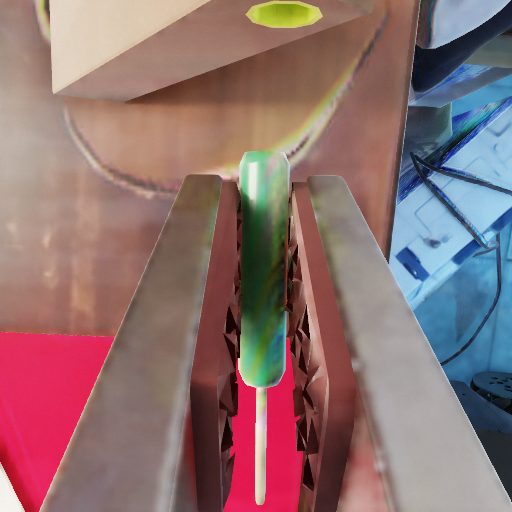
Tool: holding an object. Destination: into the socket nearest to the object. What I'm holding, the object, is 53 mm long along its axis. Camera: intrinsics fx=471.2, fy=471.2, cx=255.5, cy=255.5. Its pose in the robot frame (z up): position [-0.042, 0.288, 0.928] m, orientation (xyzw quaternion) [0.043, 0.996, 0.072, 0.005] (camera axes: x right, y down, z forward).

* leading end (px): (264, 152)
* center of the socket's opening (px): (284, 15)
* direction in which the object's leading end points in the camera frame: [0.01, -0.99, -0.14]
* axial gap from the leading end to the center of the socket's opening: 18.6 mm
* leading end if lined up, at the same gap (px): (279, 154)
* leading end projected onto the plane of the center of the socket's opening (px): (268, 9)
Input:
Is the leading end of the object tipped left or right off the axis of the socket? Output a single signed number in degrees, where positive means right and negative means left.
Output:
-1
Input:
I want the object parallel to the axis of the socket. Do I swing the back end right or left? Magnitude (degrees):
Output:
left, 1°
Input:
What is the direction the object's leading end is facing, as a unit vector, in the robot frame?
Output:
[-0.10, -1.00, 0.00]
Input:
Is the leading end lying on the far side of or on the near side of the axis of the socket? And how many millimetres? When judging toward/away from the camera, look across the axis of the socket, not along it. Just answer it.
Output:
near side, 2.2 mm
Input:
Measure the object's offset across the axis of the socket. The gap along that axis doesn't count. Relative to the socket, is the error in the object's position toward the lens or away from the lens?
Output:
Toward the lens
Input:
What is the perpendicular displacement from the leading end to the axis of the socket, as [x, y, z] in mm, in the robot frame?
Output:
[-2.1, 0.2, -2.1]
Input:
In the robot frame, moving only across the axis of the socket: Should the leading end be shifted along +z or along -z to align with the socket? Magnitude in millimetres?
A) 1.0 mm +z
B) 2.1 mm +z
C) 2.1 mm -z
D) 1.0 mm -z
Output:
C
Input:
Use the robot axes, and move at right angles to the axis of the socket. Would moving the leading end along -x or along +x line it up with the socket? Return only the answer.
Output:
-x
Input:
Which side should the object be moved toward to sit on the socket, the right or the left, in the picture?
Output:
right
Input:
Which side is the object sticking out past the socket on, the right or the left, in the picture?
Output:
left
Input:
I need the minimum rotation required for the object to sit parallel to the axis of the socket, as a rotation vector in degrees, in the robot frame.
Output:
[0, 0, -1]
